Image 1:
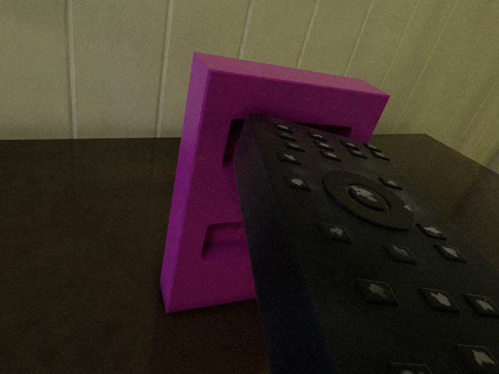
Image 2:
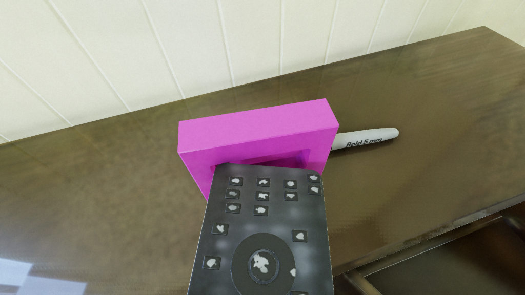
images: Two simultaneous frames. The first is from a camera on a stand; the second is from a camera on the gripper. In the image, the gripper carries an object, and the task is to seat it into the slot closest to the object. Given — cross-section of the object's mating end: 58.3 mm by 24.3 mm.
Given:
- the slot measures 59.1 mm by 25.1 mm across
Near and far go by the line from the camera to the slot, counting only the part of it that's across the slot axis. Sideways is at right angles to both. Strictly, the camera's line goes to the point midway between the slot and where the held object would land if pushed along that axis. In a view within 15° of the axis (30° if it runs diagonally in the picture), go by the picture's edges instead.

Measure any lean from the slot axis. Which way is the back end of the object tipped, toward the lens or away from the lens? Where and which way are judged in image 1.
Toward the lens
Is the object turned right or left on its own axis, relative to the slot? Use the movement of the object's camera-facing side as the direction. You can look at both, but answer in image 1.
right
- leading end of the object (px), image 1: (303, 151)
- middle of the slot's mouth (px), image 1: (289, 148)
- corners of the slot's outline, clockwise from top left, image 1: (232, 116), (353, 126), (333, 173), (219, 172)
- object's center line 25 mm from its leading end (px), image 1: (322, 184)
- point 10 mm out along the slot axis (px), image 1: (300, 160)
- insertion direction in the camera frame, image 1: [-0.36, -0.57, 0.74]
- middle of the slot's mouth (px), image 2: (261, 167)
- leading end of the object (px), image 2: (267, 175)
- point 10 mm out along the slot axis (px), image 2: (264, 182)
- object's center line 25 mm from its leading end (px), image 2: (265, 217)
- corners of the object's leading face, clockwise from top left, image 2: (219, 161), (318, 169), (309, 187), (223, 180)
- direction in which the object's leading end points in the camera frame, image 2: [0.06, -0.80, 0.59]
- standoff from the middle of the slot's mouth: 7 mm
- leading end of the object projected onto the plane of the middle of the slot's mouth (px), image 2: (265, 164)
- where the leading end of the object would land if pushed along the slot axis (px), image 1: (295, 143)
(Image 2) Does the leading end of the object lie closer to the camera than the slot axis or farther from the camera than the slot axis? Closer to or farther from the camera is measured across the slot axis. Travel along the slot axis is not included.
closer
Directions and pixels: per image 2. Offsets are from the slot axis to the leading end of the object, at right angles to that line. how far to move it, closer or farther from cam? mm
farther, 3 mm
